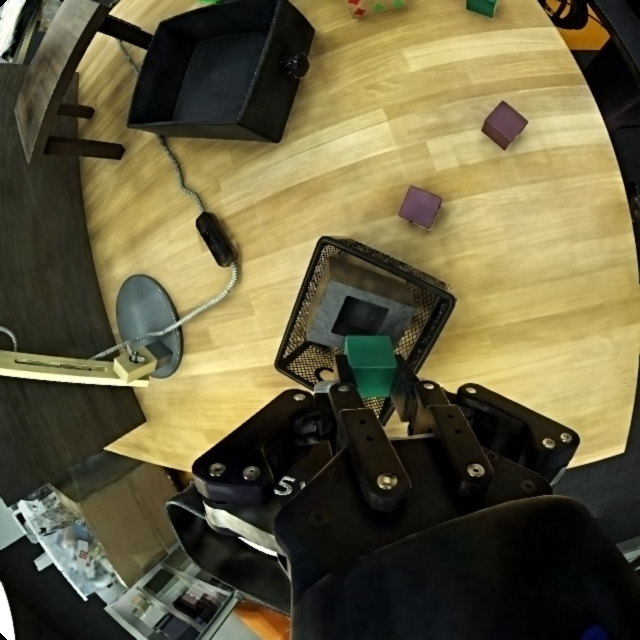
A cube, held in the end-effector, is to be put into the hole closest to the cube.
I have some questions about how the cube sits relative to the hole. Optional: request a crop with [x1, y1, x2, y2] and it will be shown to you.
[280, 270, 420, 410]
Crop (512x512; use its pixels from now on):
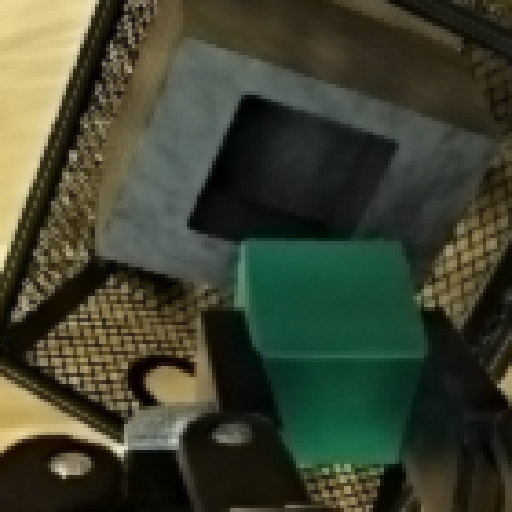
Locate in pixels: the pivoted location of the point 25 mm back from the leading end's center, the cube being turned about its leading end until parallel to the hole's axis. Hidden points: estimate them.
(330, 402)
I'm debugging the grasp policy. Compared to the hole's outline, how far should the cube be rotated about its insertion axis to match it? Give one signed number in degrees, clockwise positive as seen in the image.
17°
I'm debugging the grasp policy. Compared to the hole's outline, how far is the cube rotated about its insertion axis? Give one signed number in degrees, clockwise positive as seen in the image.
-17°
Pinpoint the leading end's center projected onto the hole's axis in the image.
(298, 224)
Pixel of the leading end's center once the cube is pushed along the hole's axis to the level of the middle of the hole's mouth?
(305, 256)
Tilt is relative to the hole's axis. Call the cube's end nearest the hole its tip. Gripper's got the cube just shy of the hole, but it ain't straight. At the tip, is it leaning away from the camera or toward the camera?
Toward
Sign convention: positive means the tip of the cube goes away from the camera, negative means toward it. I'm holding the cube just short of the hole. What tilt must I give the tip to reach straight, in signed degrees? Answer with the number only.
6
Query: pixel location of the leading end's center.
(312, 296)
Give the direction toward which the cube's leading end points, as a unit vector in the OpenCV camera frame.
[-0.01, -0.61, 0.79]
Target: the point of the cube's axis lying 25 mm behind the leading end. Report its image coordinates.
(332, 413)
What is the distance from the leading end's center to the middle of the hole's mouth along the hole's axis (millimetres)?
11.0 mm
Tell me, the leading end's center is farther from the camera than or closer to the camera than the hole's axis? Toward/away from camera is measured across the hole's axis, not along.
farther
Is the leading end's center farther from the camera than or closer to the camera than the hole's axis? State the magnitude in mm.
farther, 14.5 mm
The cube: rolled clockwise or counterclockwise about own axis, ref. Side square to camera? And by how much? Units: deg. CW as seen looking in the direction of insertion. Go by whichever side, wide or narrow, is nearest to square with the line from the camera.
clockwise, 15°
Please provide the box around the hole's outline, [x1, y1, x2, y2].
[184, 91, 401, 271]
